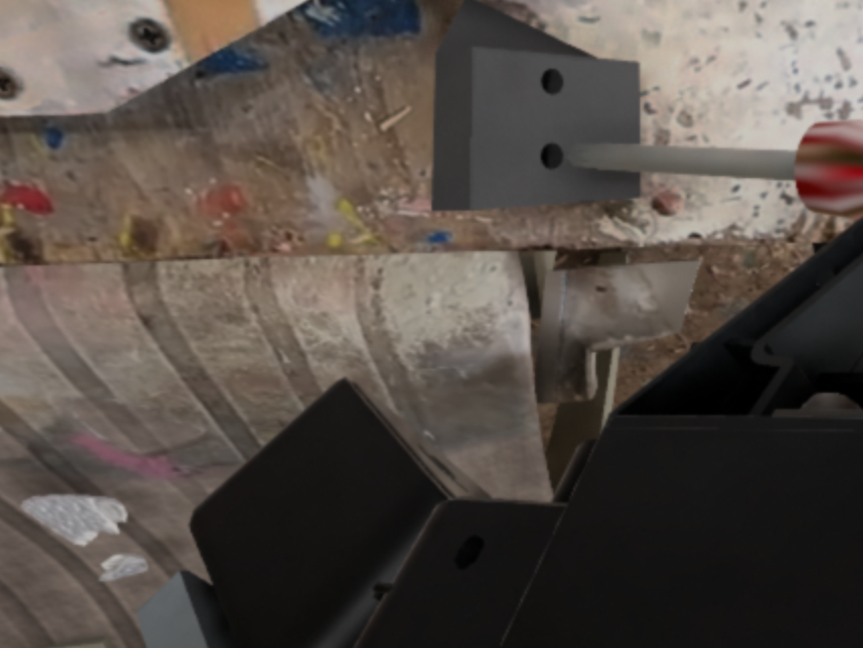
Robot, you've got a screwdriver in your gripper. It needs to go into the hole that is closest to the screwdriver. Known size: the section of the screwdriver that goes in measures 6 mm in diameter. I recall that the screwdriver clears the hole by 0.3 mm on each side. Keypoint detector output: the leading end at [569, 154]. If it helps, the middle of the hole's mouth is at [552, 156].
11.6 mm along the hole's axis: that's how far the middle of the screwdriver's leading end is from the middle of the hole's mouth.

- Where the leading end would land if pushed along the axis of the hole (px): [538, 156]
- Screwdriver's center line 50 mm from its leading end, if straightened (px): [727, 143]
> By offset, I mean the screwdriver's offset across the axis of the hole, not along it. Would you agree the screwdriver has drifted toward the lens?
Yes
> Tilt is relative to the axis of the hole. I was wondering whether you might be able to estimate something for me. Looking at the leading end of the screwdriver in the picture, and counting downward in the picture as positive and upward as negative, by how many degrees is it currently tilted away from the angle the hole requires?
-4.5°
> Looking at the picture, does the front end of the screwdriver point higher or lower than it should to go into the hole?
higher
